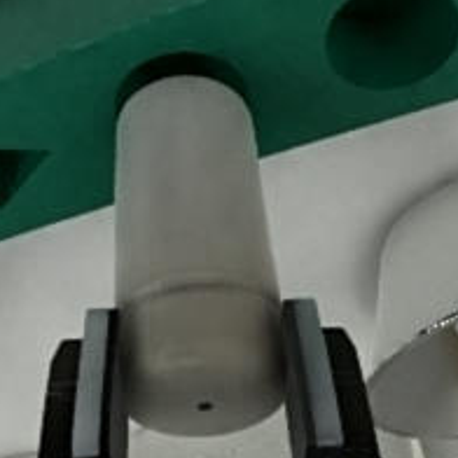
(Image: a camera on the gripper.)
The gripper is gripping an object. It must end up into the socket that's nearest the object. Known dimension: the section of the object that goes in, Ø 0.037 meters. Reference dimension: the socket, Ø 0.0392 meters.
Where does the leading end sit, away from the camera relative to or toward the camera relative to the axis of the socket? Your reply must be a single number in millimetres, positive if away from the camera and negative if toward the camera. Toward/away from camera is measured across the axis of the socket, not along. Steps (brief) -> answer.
Leading end at (184, 124), socket at (182, 104)
Gap along the axis ≈ 9.8 mm
Pushed straight in, it lands at (182, 100)
Its miss has a component of 4.3 px toward the camera
Scale that way ≈ 2.55 px/mm
Offset = 4.3 / 2.55 = 1.7 mm
Answer: -1.7
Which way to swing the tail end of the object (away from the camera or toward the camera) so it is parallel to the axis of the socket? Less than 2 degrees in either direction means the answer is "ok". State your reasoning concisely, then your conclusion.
If it were straight, the object would be seen about 45° from end-on
It's seen about 41° from end-on
Its tail end leans 45 - 41 = 4° toward the camera, so its leading end points away from the camera
Answer: away
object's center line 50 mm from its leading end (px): (194, 266)
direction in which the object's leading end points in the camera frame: [-0.06, -0.76, 0.65]
